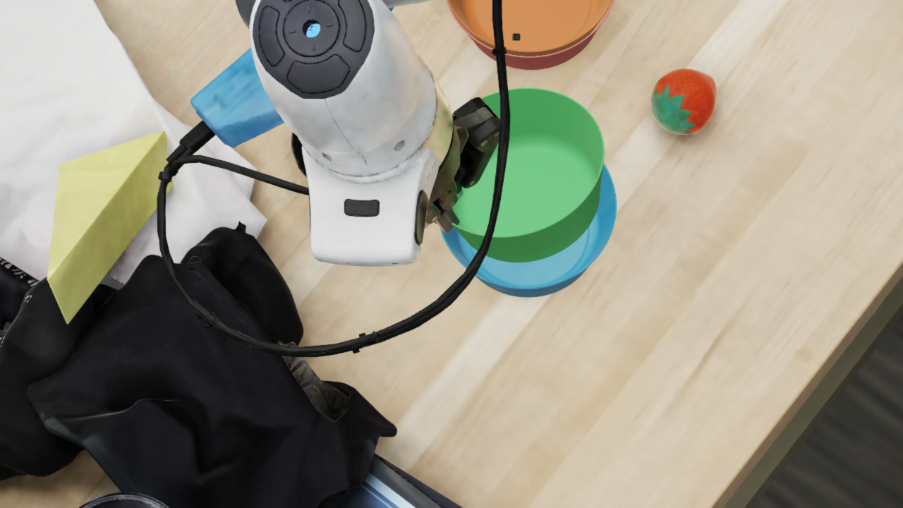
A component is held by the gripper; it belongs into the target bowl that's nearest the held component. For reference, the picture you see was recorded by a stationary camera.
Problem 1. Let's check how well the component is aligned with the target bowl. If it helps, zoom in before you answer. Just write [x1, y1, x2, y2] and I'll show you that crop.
[380, 40, 730, 390]
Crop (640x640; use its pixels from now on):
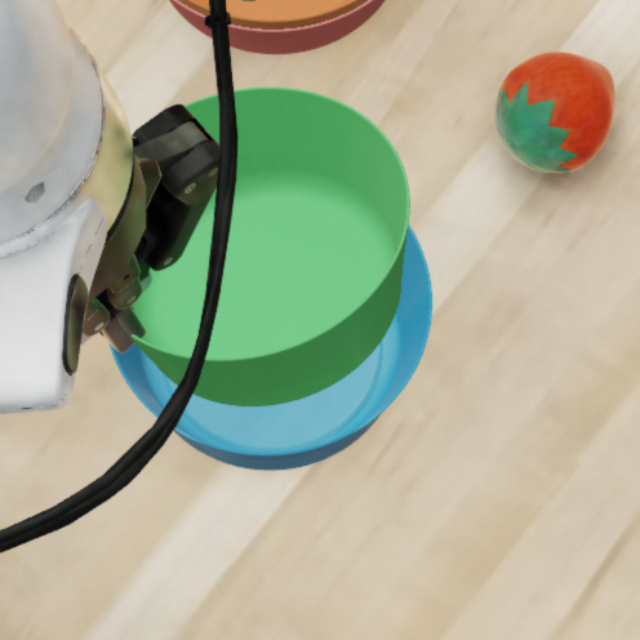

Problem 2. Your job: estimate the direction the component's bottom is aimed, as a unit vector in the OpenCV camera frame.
[0.21, 0.56, 0.80]

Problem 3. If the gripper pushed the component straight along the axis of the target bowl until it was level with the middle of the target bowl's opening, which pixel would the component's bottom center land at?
(271,320)

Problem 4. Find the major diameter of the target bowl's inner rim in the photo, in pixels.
320 px

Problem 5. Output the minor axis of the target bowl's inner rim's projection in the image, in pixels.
295 px

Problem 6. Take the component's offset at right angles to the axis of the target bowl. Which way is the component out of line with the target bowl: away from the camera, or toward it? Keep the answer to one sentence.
It is out of line toward the camera.

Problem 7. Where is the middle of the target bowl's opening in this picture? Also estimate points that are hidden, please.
(267,302)

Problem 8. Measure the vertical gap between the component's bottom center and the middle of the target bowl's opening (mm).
20.9 mm

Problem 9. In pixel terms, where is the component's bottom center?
(269,299)

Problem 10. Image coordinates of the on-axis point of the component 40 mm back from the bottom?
(248,234)

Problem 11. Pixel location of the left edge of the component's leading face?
(140,320)

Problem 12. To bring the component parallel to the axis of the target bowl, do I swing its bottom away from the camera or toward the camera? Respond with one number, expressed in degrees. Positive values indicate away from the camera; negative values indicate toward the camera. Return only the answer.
14

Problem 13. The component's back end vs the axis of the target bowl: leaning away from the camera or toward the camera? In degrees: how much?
away, 14°

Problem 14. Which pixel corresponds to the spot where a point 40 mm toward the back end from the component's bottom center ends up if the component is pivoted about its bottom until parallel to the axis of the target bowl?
(267,256)

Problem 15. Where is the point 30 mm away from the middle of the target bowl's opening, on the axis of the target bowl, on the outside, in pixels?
(265,271)
